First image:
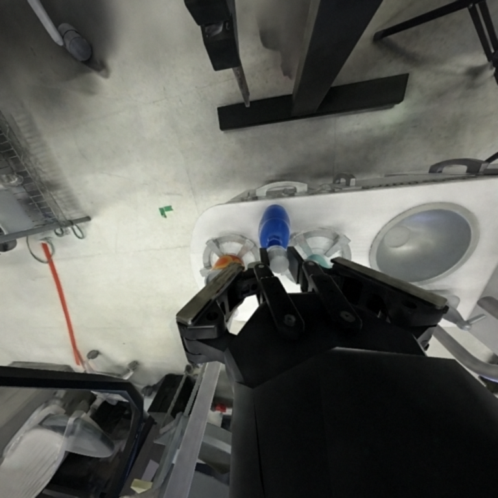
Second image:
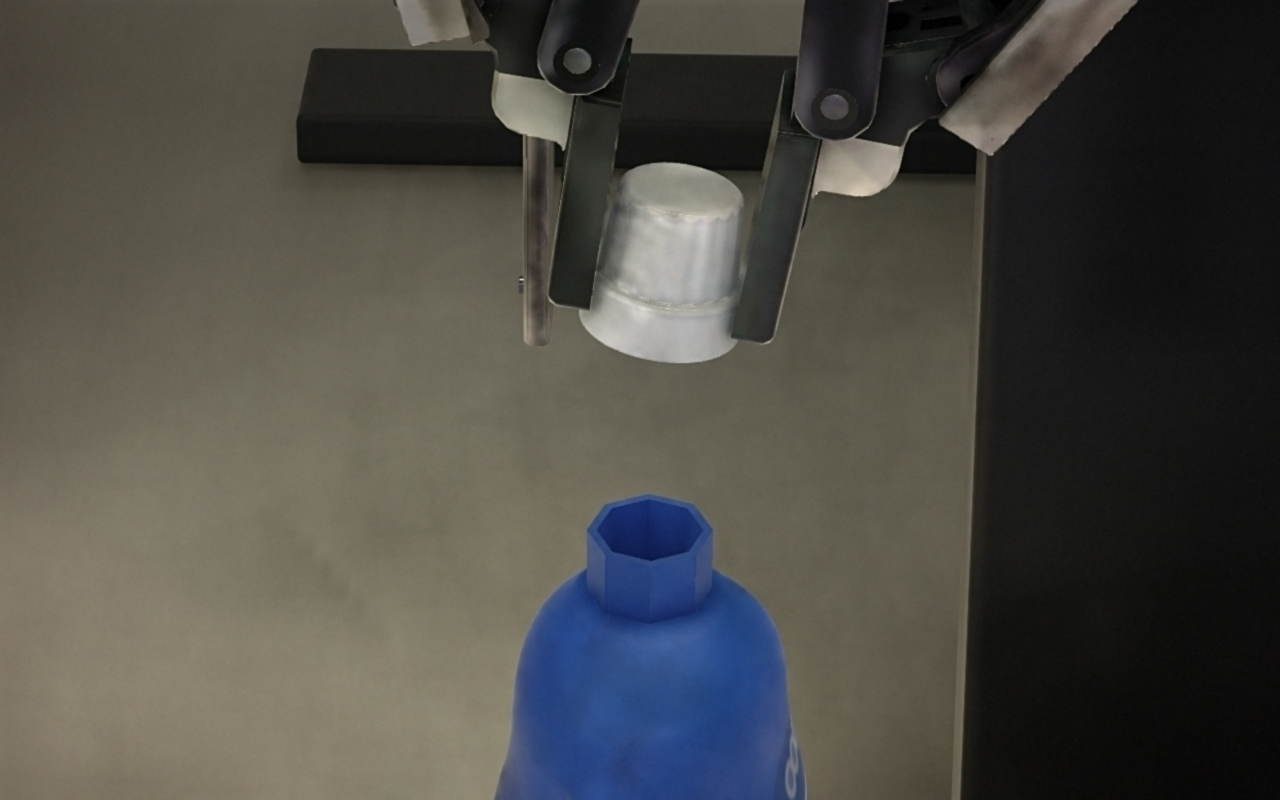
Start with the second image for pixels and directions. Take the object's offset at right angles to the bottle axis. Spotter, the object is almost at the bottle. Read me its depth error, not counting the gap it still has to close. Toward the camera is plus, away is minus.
-3 mm

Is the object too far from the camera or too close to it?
Too far from the camera, by 3 mm.

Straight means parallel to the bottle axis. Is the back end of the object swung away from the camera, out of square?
Yes

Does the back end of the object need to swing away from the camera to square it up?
No

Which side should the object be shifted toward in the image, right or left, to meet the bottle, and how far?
Left, 1 mm

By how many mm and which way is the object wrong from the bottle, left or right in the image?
1 mm right

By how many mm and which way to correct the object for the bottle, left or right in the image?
1 mm left

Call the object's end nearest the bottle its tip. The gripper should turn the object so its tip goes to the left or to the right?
So the tip goes to the right.

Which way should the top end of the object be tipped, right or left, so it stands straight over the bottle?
It should be tipped left.
